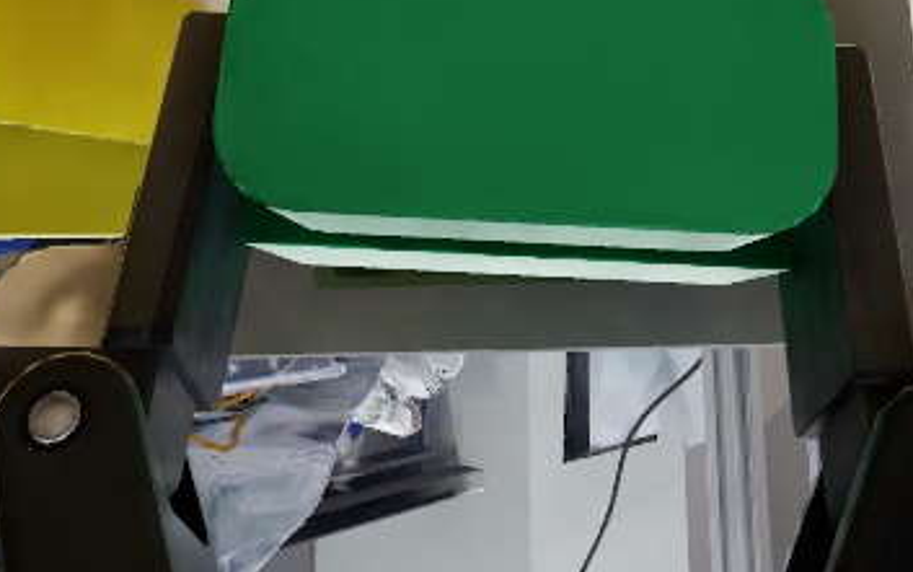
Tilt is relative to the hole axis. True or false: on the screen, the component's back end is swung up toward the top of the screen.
True
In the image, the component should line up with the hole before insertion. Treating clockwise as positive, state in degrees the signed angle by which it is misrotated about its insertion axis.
+4°
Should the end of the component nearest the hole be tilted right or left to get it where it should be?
right
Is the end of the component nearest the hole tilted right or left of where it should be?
left
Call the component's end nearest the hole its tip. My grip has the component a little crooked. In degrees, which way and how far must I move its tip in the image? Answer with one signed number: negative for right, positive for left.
-8°
